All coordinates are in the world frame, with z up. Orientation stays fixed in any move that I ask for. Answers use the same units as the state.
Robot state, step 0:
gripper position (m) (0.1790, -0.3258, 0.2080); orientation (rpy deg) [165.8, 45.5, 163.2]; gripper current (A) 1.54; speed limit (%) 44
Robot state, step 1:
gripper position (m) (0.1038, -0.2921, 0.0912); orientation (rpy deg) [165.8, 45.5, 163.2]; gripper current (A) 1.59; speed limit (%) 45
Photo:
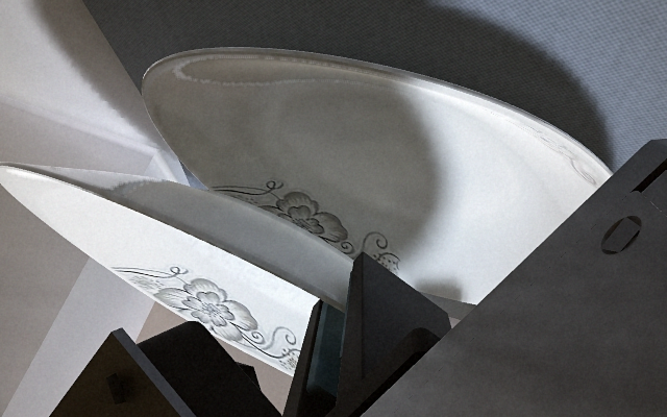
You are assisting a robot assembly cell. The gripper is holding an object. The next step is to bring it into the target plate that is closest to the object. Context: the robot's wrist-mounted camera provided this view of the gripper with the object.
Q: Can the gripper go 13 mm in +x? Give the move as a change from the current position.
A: (0.0130, 0.0000, 0.0000)
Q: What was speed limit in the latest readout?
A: 45%
